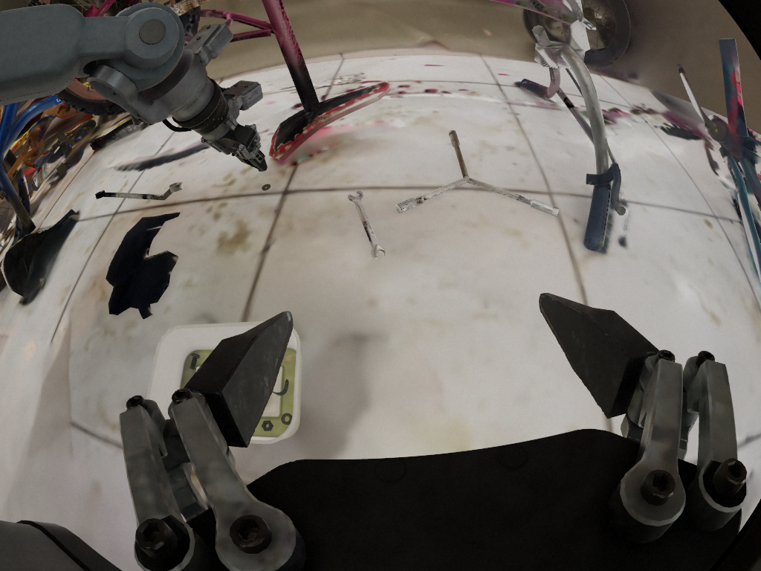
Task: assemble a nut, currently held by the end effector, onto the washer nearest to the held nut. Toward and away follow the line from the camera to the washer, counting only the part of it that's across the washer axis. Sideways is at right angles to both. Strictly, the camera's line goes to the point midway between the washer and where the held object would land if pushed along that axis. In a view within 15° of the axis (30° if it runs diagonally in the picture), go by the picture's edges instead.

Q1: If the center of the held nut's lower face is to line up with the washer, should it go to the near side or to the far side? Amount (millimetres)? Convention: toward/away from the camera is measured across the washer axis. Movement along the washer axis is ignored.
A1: Unclear from this view: somewhere between 13.0 mm to the near side and 0.0 mm. I'd look again from closer, or from another side.
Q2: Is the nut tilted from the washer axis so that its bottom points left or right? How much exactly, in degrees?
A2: Can't tell exactly from this view: probably between 25 degrees left and 4 degrees right. I'd look again from closer, or from another side.
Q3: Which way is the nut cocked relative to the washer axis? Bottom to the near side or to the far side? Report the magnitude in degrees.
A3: Hard to tell from this view: somewhere between 3 degrees to the near side and 27 degrees to the far side. A closer look or another angle would help.
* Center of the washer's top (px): [265, 186]
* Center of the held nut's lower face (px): [262, 168]
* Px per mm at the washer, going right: 0.6
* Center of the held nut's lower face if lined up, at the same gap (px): [259, 171]
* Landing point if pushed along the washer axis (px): [268, 184]
